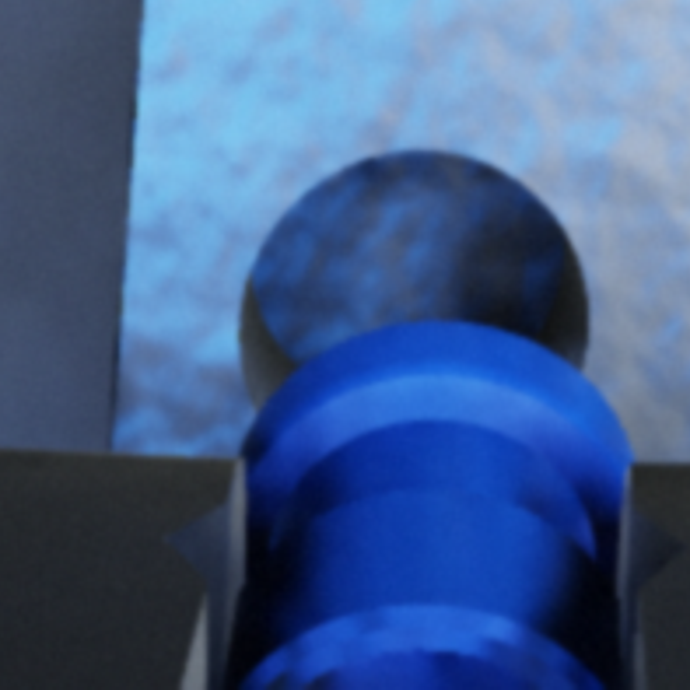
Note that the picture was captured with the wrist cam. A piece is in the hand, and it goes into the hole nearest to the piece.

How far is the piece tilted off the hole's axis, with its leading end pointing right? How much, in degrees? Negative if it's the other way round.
+5
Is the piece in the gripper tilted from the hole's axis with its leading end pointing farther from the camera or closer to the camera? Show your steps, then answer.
If it were straight, the piece would be seen about 20° from end-on
It's seen about 35° from end-on
Its back end leans 35 - 20 = 15° farther from the camera, so its leading end points closer to the camera
So: closer
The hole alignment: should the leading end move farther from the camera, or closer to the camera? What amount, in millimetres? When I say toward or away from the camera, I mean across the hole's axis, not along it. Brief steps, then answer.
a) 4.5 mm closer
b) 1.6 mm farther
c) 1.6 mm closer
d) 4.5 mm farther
Leading end at (436, 496), hole at (415, 327)
Gap along the axis ≈ 25.6 mm
Pushed straight in, it lands at (418, 291)
Its miss has a component of 34.4 px closer to the camera
Scale that way ≈ 22.14 px/mm
Offset = 34.4 / 22.14 = 1.6 mm
So: b
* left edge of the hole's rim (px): (238, 350)
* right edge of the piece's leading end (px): (639, 479)
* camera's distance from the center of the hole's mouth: 12.7 cm
